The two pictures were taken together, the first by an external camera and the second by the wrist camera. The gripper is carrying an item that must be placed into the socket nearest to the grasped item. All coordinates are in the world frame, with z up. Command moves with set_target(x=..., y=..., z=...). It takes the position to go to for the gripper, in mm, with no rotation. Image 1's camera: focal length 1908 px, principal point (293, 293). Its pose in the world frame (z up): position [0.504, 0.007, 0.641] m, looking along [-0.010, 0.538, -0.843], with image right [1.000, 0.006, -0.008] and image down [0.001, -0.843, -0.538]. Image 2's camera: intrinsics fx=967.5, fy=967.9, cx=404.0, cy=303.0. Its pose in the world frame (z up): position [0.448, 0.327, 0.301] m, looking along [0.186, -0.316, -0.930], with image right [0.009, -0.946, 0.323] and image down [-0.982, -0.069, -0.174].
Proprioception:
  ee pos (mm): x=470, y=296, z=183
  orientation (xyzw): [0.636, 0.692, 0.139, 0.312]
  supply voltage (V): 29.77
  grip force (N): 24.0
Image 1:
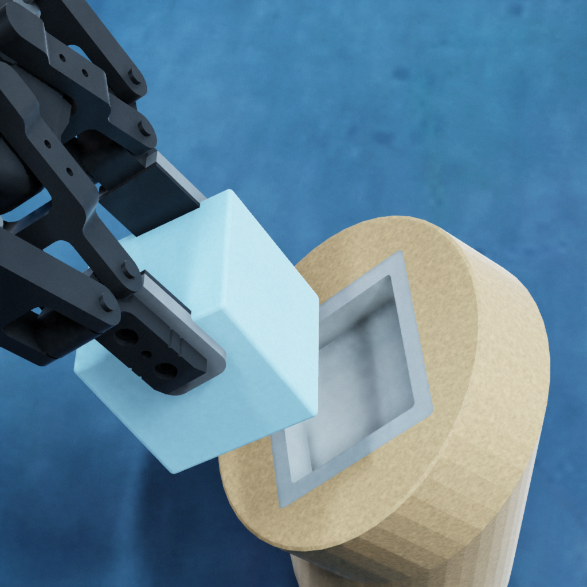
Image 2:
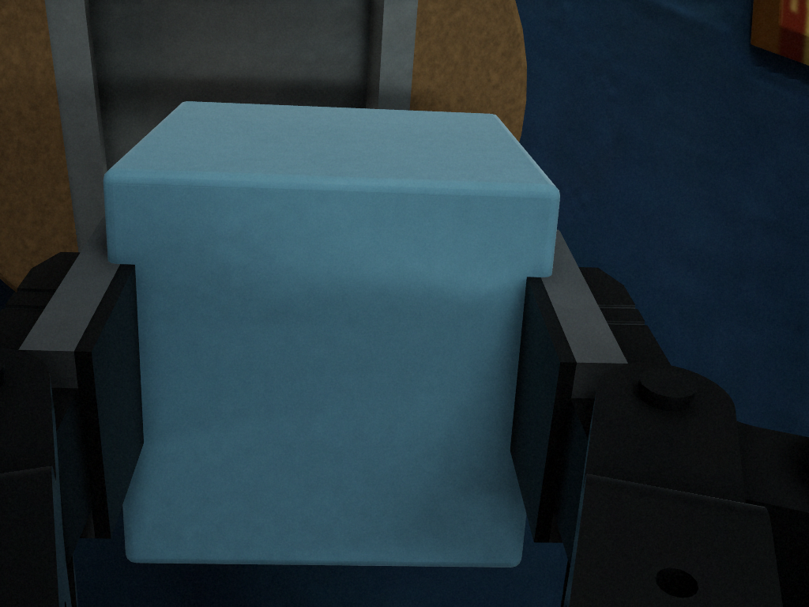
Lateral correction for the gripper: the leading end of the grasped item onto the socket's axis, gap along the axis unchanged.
set_target(x=475, y=310, z=188)
